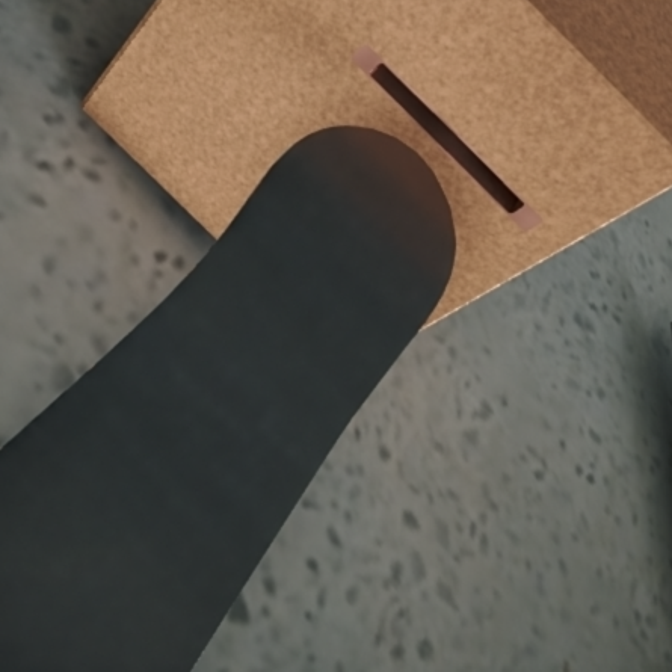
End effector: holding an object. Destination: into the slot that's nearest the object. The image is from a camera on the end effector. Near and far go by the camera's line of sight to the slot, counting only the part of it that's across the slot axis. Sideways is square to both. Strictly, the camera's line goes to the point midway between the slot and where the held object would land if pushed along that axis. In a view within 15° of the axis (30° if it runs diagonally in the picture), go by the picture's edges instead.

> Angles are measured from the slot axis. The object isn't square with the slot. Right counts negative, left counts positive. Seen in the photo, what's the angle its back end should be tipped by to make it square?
-2°

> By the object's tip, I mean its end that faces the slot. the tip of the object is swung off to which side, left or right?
right

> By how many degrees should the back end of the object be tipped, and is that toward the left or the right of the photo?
2°, toward the right.

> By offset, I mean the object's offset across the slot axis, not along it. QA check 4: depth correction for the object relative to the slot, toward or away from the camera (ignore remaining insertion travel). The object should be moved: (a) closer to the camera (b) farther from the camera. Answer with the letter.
b

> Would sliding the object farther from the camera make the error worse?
No

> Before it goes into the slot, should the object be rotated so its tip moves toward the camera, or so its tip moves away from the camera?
It should be rotated so its tip moves away from the camera.

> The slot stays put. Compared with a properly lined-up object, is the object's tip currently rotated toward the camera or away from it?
The tip is rotated 3° toward the camera.

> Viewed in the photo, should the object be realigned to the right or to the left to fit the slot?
Right

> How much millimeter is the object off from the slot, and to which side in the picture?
1.8 mm to the left
